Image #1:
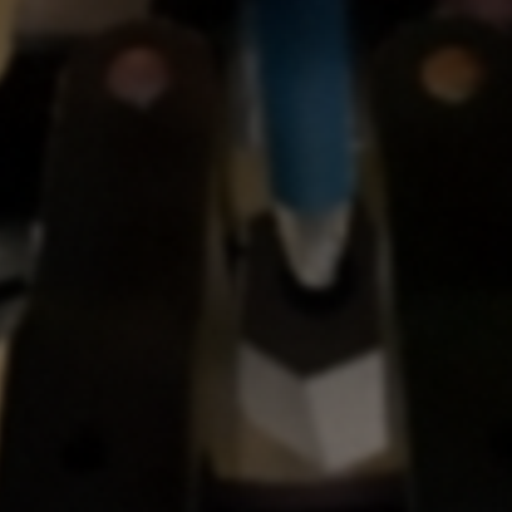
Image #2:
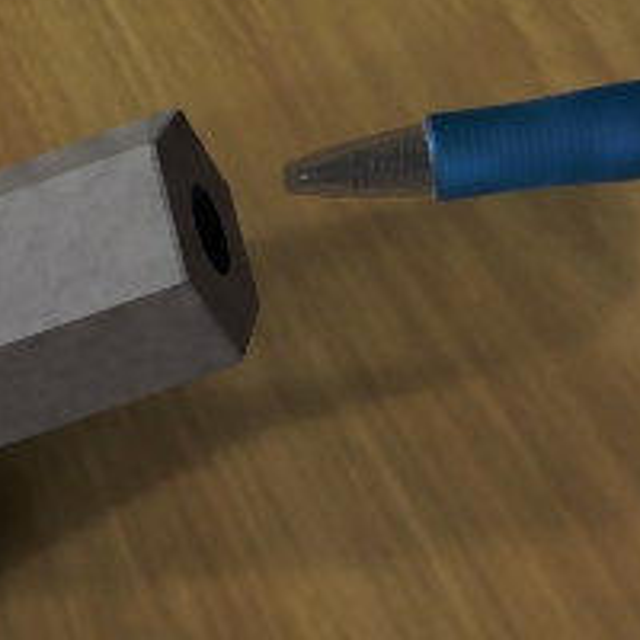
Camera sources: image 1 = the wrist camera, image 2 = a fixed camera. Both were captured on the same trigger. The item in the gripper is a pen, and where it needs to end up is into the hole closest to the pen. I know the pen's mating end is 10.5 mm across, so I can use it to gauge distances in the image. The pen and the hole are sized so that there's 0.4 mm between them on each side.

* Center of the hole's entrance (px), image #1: [319, 278]
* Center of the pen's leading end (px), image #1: [315, 276]
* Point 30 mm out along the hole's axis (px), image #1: [297, 171]
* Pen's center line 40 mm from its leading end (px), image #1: [307, 41]
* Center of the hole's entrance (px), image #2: [210, 229]
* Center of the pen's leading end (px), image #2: [282, 179]
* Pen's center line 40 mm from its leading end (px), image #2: [626, 133]
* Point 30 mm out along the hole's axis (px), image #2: [452, 144]
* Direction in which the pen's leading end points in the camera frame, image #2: [-0.99, 0.12, -0.10]
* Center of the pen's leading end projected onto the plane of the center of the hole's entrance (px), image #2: [194, 210]
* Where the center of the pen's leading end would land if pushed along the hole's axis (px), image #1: [322, 310]
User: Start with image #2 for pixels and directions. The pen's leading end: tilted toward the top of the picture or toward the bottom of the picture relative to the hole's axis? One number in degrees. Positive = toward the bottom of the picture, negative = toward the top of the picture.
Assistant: -11.8
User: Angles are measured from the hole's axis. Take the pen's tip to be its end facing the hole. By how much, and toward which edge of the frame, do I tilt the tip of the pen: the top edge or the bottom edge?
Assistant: 11.8° toward the bottom edge
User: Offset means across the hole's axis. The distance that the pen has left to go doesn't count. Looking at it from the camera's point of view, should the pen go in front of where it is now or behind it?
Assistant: behind
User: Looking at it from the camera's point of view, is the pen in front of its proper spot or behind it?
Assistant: front
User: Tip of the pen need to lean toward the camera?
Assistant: No
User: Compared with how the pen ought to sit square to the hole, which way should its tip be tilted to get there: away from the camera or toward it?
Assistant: Away from the camera
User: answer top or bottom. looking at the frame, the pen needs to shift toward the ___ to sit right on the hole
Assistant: bottom
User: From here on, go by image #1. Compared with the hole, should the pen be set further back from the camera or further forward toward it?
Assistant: Further back
